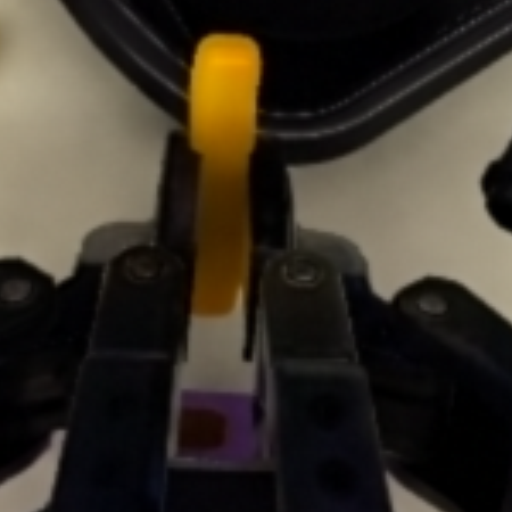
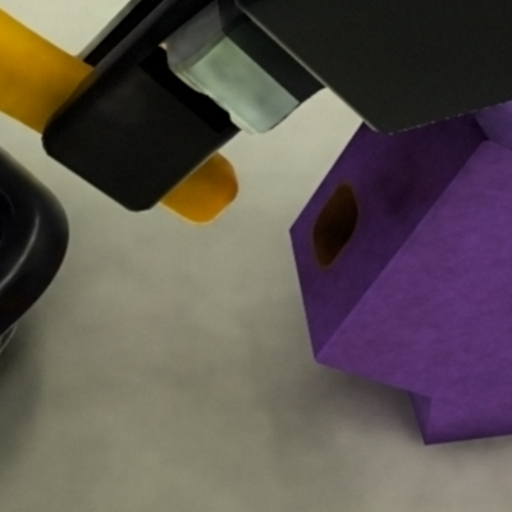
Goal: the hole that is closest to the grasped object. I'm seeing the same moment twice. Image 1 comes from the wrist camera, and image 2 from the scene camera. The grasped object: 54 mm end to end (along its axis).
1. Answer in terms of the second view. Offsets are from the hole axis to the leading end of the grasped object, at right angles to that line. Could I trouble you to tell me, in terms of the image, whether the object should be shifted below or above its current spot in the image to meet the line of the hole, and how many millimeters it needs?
Above, 2.9 mm

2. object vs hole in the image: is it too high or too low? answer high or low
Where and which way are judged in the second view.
low

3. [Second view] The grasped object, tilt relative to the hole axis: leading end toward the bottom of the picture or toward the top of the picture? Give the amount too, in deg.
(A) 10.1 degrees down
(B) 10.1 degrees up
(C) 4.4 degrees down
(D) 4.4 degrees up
A

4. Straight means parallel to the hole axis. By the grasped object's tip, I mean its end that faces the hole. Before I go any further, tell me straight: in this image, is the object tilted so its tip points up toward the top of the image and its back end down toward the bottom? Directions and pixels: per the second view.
No

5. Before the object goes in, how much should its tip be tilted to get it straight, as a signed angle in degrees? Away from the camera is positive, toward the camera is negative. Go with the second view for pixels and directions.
-6.7°

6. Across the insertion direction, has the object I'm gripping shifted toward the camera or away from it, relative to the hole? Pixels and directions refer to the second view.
It has shifted away from the camera.

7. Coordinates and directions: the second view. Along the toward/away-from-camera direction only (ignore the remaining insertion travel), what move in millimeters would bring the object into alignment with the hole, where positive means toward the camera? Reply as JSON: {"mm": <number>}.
{"mm": 4.1}
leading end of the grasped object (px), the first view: (208, 305)
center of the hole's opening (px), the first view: (188, 427)
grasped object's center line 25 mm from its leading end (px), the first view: (217, 185)
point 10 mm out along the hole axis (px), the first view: (192, 372)
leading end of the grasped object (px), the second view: (225, 199)
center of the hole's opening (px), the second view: (334, 224)
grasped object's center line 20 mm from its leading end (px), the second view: (134, 142)
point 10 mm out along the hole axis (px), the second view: (288, 206)
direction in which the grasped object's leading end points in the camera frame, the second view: [0.73, 0.50, 0.47]
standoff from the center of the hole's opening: 20.7 mm
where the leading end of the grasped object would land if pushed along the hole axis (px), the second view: (320, 235)
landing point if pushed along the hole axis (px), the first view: (199, 415)
